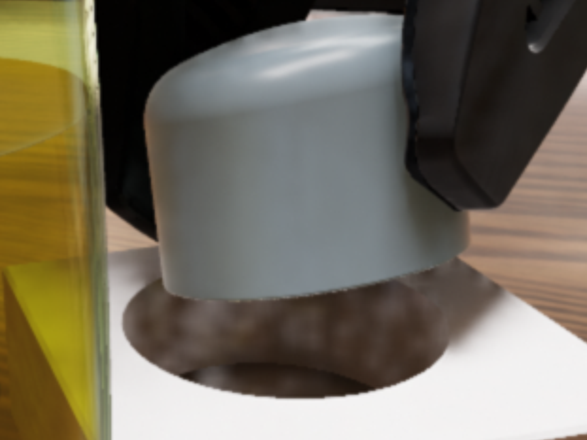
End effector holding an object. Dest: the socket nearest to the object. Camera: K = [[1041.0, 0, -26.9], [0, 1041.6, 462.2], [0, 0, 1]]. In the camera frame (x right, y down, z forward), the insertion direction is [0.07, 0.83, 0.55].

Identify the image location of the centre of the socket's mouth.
(280, 319)
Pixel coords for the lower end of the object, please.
(310, 262)
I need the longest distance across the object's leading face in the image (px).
310 px
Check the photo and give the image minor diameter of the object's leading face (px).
59 px
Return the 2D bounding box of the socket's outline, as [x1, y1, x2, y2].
[121, 257, 450, 398]
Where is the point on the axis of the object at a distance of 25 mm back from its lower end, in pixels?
(288, 36)
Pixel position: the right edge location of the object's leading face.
(470, 239)
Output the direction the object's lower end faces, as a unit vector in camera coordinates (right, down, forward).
[0.20, 0.92, 0.32]
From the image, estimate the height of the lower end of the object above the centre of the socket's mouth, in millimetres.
6 mm
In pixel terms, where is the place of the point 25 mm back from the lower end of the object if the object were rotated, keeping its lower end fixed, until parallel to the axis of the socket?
(335, 36)
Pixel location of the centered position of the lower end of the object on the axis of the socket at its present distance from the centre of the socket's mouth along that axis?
(284, 273)
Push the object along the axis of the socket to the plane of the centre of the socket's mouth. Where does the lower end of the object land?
(305, 308)
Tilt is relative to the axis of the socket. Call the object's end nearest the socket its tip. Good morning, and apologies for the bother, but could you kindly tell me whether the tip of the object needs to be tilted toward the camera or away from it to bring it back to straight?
Away
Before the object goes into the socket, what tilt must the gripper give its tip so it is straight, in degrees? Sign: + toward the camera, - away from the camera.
-11°
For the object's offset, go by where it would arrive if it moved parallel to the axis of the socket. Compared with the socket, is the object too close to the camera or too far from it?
Too far
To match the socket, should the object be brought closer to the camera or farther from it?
Closer
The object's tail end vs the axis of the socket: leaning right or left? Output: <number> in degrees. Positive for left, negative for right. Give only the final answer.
+11
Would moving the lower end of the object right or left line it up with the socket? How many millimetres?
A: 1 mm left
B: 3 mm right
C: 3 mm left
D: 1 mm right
C
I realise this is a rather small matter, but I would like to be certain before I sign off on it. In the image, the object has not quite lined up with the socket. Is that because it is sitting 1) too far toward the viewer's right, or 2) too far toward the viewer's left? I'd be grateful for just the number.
1
